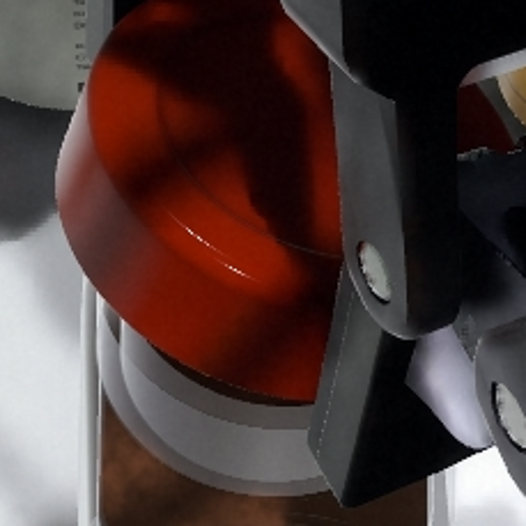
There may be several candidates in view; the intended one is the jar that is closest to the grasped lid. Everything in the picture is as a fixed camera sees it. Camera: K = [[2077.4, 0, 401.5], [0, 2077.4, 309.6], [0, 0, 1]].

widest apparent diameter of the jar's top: 367 px
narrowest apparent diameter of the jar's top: 301 px
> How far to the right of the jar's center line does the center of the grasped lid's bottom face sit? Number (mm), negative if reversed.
-1.2
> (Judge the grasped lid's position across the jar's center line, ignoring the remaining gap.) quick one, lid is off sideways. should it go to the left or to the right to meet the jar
to the right
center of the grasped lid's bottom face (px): (274,223)
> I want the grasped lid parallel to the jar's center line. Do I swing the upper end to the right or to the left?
left
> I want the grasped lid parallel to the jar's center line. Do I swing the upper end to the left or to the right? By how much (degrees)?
13° left
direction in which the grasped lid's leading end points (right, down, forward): [-0.35, 0.61, 0.71]
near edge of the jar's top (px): (261,429)
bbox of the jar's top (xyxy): [97, 125, 461, 428]
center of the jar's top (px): (280,269)
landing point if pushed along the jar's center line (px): (267,282)
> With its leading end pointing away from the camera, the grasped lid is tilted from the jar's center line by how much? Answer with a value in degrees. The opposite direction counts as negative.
-9
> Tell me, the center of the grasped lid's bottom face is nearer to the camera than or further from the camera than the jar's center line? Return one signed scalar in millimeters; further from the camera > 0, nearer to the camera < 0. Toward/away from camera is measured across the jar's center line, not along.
-1.8
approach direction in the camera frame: [-0.12, 0.54, 0.83]
